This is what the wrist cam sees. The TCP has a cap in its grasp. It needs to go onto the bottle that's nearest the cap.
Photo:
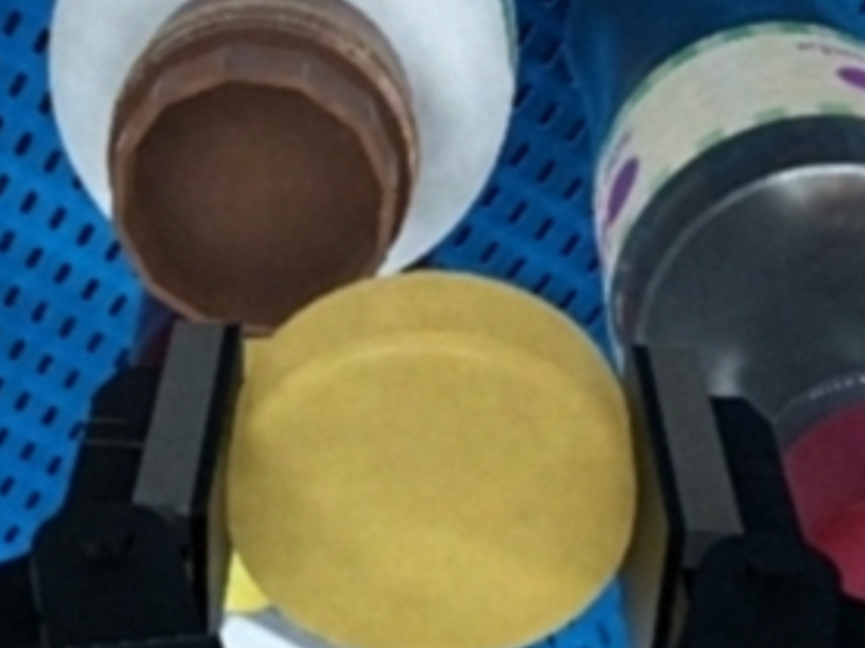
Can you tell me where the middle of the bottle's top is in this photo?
(252, 207)

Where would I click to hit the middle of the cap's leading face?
(431, 435)

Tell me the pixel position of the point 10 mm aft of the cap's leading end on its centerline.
(430, 493)

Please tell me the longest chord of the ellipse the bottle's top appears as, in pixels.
288 px

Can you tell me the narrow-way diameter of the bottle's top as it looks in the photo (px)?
263 px

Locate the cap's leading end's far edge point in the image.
(408, 586)

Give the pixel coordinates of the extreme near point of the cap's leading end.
(458, 266)

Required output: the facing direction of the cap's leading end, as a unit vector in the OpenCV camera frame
[0.00, -0.60, 0.80]

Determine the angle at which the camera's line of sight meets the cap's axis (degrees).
35°

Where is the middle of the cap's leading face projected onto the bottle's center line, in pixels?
(215, 376)

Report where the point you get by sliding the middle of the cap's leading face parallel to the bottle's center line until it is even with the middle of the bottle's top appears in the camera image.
(434, 259)

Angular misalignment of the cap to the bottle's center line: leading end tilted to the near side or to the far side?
Near side

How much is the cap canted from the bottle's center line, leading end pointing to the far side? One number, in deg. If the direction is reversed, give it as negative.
-7

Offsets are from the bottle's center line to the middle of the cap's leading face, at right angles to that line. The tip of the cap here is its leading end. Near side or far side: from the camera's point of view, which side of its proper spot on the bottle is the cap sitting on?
Far side

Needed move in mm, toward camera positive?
3.8 mm

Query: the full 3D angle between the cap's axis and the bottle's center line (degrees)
7°
